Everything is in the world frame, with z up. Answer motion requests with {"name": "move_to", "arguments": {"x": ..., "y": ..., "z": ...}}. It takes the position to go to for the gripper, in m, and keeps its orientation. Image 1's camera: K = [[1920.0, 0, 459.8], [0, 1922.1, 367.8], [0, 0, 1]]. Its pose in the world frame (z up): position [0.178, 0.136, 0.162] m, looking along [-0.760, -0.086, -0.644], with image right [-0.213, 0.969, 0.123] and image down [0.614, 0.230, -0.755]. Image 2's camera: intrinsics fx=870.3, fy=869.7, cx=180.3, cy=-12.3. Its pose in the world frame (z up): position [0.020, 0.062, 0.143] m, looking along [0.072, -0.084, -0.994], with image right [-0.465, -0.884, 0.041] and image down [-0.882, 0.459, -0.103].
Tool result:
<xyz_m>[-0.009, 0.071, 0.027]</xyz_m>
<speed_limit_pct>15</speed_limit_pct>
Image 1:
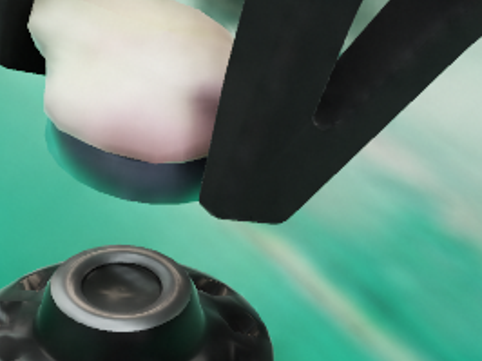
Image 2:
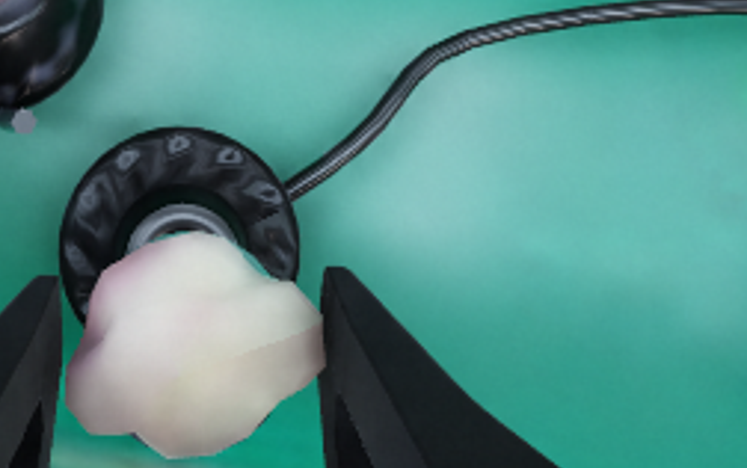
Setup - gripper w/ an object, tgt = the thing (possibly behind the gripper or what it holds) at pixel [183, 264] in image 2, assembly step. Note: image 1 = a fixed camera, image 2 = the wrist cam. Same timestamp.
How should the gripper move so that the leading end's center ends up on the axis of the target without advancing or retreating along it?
{"name": "move_to", "arguments": {"x": -0.005, "y": 0.069, "z": 0.027}}

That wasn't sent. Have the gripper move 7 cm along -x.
{"name": "move_to", "arguments": {"x": -0.079, "y": 0.071, "z": 0.027}}
